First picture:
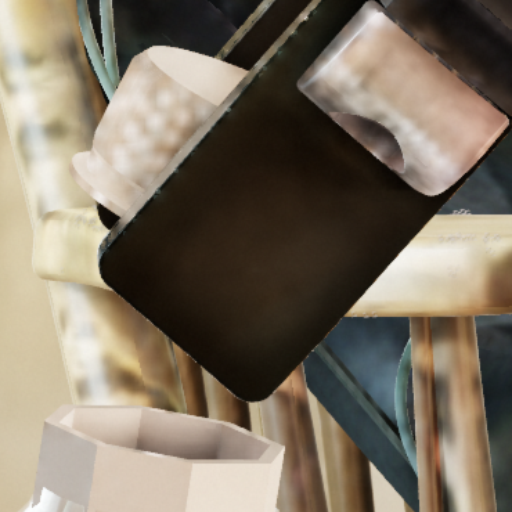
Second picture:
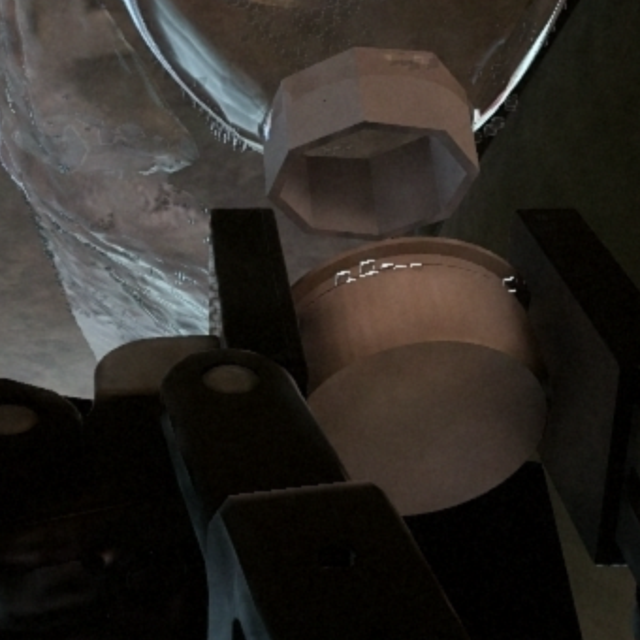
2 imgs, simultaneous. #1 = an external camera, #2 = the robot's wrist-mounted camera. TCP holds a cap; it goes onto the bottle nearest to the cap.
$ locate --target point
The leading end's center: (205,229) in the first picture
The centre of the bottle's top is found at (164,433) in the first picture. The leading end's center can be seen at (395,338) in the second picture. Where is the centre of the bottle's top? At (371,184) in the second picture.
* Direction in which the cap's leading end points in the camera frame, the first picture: [-0.38, 0.89, 0.24]
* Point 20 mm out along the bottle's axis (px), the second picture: (390,332)
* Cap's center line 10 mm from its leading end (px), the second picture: (415,405)
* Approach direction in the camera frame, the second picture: [0.00, -0.81, 0.59]
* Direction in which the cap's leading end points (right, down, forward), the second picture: [-0.06, -0.62, 0.79]
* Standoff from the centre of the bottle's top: 21 mm
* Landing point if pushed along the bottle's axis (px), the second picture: (374,180)
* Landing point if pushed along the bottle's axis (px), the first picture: (173,435)
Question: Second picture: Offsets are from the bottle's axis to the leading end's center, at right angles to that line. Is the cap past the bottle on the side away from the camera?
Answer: No
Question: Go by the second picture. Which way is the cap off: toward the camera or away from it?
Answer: Toward the camera, 1 mm.
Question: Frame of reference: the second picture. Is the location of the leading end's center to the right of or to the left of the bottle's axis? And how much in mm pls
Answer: 0 mm
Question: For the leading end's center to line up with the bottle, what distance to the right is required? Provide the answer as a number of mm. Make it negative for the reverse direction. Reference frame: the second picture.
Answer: 0
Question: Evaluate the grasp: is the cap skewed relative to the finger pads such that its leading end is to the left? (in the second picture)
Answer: Yes
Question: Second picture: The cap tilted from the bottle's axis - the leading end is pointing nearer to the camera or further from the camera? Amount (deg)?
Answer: Further, 15°
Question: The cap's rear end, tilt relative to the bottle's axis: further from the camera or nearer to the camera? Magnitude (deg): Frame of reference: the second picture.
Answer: Nearer, 15°
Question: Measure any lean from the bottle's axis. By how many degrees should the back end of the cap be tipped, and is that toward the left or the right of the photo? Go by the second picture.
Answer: 7°, toward the left.
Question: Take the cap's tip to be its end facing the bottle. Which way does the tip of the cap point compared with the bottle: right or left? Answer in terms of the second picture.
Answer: Left
